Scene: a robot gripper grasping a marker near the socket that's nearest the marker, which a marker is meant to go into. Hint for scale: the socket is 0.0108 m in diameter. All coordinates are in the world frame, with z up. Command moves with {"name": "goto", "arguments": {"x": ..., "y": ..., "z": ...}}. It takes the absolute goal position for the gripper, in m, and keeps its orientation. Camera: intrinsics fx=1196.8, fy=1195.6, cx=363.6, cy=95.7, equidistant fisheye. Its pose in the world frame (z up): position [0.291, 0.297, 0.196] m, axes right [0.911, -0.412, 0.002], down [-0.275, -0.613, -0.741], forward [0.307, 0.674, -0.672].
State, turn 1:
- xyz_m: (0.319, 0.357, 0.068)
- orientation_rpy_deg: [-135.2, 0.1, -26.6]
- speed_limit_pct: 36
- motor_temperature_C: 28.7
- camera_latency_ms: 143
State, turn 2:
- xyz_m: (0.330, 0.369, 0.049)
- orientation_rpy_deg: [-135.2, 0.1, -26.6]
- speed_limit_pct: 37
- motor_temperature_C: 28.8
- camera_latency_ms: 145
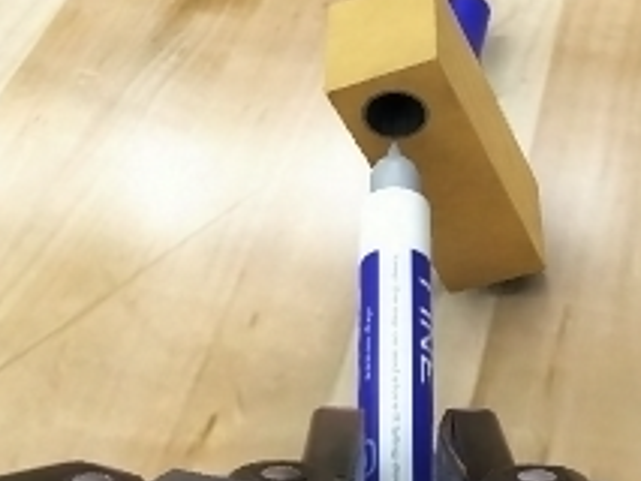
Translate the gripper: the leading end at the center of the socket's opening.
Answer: {"name": "goto", "arguments": {"x": 0.332, "y": 0.372, "z": 0.052}}
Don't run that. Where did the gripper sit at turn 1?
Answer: (0.319, 0.357, 0.068)
